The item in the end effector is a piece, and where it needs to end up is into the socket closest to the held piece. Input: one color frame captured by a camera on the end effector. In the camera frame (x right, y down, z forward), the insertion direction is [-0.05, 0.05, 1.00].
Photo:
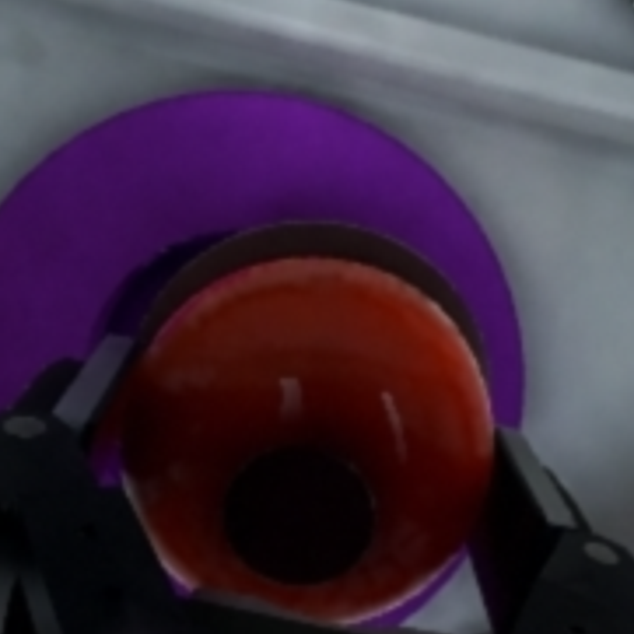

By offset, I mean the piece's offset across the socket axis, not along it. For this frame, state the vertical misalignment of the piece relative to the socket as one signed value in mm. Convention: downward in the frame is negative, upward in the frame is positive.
+4.8 mm
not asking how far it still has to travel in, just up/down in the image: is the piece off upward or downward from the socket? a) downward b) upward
b
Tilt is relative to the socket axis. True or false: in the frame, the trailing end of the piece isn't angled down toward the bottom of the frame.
False
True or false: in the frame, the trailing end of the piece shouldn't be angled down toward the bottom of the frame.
True
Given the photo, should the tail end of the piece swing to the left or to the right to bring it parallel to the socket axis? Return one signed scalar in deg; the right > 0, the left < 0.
1
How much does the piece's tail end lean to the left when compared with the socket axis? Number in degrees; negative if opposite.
1
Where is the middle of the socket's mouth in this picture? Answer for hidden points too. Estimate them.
(234, 381)
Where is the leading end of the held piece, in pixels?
(311, 391)
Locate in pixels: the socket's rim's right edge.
(384, 379)
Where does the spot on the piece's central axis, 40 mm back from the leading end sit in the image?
(302, 513)
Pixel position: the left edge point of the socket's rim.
(80, 382)
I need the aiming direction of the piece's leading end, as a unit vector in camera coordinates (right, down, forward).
[-0.03, -0.23, 0.97]
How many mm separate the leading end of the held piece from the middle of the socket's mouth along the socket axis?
Can't tell exactly from nearly end-on: roughly 32 to 55 mm. A look from the side would help.
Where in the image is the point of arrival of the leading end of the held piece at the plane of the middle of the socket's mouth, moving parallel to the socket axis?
(315, 360)
